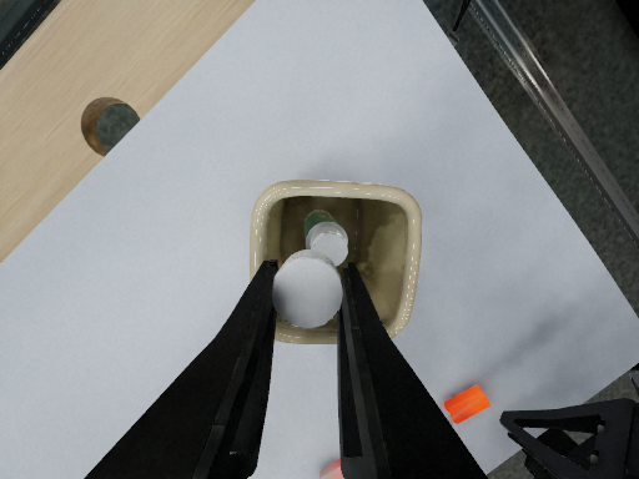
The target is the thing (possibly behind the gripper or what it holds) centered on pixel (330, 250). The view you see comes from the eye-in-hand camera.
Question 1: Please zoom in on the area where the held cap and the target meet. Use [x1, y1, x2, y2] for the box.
[220, 220, 350, 350]
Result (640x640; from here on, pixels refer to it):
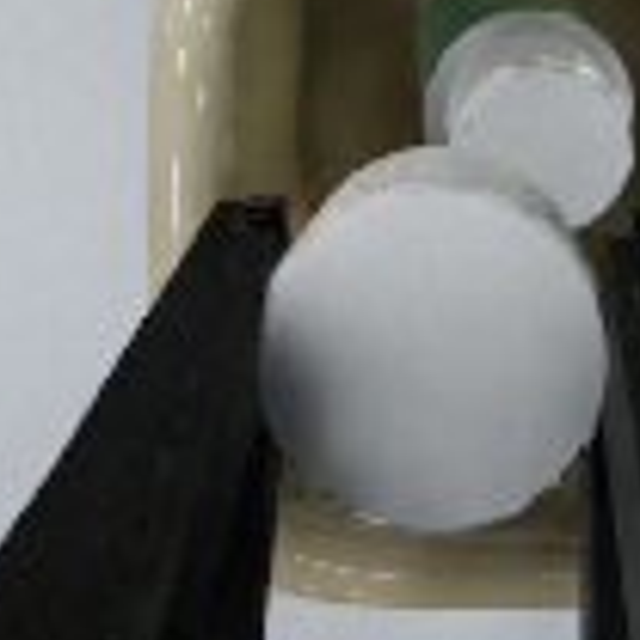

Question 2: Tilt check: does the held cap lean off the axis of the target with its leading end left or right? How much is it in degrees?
1° right

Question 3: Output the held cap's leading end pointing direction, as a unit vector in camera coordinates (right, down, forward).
[-0.02, -0.07, 1.00]

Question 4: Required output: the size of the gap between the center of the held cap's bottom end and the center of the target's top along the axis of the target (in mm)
20.2

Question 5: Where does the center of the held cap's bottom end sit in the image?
(440, 284)

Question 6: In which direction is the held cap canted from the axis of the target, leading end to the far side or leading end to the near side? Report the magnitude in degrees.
8° to the far side

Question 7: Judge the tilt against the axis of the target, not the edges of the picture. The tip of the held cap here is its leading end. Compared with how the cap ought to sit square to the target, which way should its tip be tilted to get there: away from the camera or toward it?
Toward it

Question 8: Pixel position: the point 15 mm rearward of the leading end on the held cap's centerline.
(436, 325)

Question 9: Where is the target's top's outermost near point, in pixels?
(527, 71)

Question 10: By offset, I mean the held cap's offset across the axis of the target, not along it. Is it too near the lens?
No

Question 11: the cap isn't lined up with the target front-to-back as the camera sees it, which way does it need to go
forward, toward the camera

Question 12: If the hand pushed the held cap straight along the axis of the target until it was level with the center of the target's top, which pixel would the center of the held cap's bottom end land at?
(434, 218)

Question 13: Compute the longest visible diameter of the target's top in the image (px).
172

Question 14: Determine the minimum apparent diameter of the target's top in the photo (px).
163

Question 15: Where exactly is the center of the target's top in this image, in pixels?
(546, 153)

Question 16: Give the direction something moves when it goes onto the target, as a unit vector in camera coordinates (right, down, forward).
[-0.07, -0.20, 0.98]

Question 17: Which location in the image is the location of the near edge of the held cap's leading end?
(406, 149)
